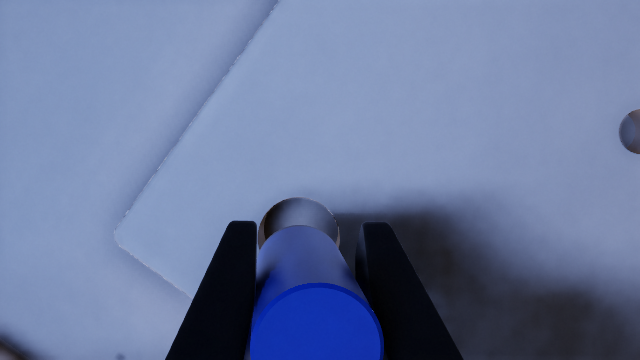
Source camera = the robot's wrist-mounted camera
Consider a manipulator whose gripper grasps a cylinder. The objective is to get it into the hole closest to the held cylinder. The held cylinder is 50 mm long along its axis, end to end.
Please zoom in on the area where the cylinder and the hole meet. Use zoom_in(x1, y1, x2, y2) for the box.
zoom_in(160, 110, 410, 360)
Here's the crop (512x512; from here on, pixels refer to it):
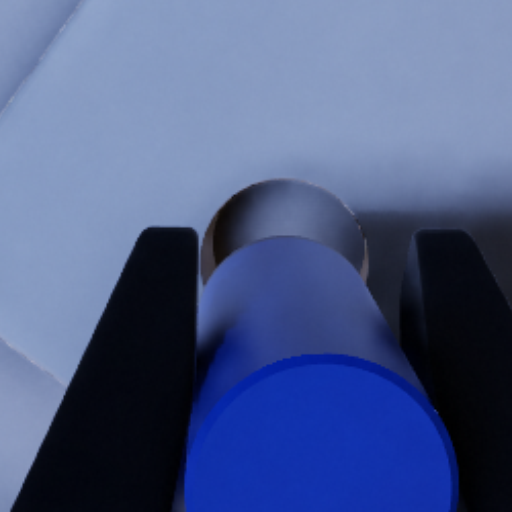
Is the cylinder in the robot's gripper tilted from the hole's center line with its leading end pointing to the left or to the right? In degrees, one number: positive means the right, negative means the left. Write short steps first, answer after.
Leading end at (285,322)
30 mm back along its center line: (302,403)
If it were straight, that would be at (269,401)
The difference has a component of 33.5 px to the right
At about 13.96 px/mm, that's 33.5 / 13.96 = 2.4 mm
Its back end leans asin(2.4 / 30) = 5° that way, so its leading end points to the left
Answer: -5
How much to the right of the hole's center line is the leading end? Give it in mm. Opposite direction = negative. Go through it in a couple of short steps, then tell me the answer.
Leading end at (285,322), hole at (284,262)
Gap along the axis ≈ 14.4 mm
Pushed straight in, it lands at (290,295)
Its miss has a component of 6.6 px to the right
Scale that way ≈ 9.9 px/mm
Offset = 6.6 / 9.9 = 0.7 mm
Answer: 0.7
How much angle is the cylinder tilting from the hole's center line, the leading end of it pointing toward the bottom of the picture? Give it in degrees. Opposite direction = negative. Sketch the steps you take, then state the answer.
Leading end at (285,322)
30 mm back along its center line: (302,403)
If it were straight, that would be at (269,401)
The difference has a component of 2.9 px toward the bottom of the picture
At about 13.77 px/mm, that's 2.9 / 13.77 = 0.2 mm
Its back end leans asin(0.2 / 30) = 0° that way
Answer: 0
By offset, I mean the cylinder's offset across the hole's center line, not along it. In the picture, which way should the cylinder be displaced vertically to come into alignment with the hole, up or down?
Up
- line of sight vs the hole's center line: 9°
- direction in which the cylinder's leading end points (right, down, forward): [-0.07, -0.08, 0.99]
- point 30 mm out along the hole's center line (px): (269,317)
